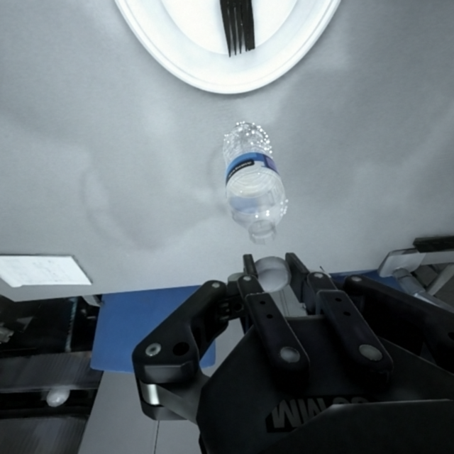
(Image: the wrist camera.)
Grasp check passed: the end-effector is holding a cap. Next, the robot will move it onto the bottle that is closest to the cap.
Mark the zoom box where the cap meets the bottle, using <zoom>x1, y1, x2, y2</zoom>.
<zoom>210, 200, 310, 300</zoom>
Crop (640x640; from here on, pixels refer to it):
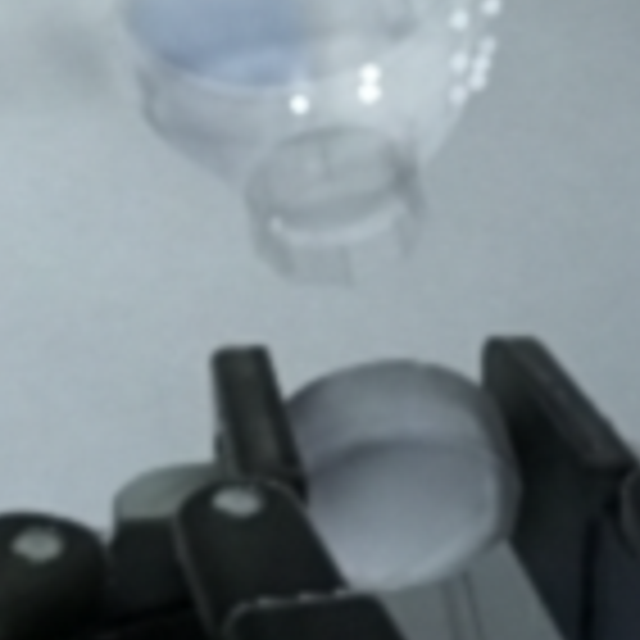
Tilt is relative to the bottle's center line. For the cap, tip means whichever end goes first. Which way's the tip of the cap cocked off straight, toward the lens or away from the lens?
Away
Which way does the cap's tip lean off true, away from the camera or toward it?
Away
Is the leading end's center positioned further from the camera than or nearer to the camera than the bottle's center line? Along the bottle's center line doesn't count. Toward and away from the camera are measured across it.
Further
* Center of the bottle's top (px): [340, 234]
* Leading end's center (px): [379, 438]
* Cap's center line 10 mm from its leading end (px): [394, 505]
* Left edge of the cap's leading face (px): [260, 459]
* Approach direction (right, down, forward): [-0.03, -0.71, 0.70]
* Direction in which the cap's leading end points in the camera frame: [-0.02, -0.63, 0.78]
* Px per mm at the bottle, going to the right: 7.4
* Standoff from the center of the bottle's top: 31.3 mm
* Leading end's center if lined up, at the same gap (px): [379, 426]
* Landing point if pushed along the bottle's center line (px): [341, 247]
